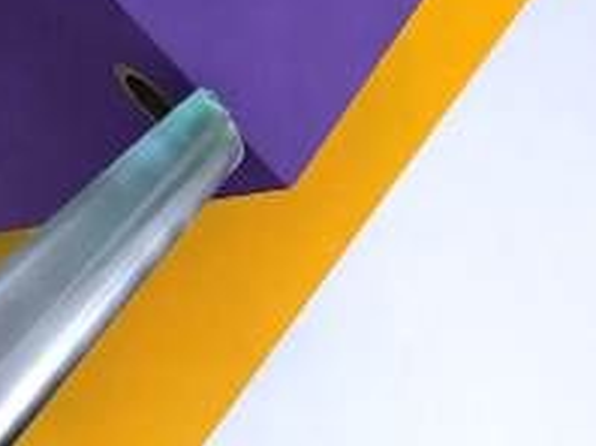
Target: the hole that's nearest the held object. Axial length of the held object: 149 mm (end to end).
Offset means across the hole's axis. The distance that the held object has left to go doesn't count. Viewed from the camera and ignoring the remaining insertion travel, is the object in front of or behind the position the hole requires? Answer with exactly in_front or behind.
in_front
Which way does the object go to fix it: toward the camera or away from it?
Away from the camera, 8.4 mm.
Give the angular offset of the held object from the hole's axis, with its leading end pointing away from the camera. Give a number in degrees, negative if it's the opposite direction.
19
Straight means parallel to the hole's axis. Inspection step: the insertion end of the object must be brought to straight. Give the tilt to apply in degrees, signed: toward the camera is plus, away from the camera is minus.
19°
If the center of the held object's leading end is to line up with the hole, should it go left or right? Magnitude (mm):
Left, 4.2 mm
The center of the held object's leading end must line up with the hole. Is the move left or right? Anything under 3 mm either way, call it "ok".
Left
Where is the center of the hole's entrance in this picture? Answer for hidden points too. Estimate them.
(168, 119)
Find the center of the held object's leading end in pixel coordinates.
(225, 118)
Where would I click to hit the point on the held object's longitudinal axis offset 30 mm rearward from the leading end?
(56, 296)
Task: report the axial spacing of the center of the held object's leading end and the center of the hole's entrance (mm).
1.1 mm
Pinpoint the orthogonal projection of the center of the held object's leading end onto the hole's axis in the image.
(162, 127)
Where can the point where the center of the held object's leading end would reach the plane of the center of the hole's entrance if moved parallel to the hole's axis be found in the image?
(231, 109)
